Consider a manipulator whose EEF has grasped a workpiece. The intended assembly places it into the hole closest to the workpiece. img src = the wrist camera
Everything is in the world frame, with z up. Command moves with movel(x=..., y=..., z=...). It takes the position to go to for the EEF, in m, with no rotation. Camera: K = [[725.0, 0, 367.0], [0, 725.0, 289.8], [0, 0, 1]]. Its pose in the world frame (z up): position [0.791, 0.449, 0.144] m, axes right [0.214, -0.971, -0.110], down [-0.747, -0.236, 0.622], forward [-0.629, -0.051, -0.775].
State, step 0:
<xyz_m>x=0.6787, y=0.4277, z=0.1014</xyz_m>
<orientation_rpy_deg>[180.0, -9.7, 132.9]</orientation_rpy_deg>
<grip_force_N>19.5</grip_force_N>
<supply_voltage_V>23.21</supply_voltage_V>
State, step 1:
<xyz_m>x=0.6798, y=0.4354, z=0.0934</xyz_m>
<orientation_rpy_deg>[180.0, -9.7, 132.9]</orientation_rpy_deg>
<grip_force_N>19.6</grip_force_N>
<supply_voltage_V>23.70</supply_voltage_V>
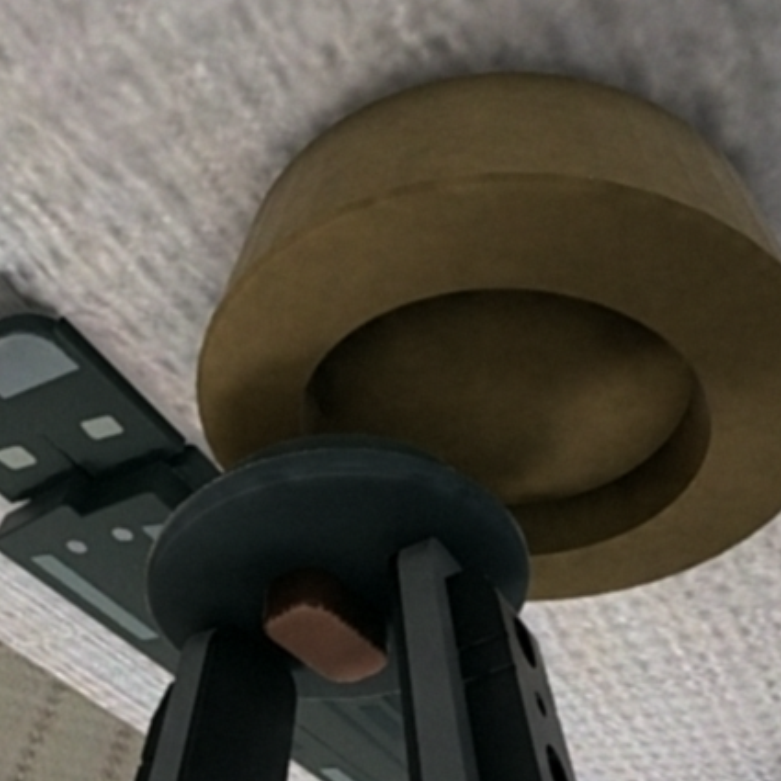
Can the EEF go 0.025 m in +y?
movel(x=0.6798, y=0.4604, z=0.0934)
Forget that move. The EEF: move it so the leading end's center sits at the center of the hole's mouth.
movel(x=0.7014, y=0.4142, z=0.0845)
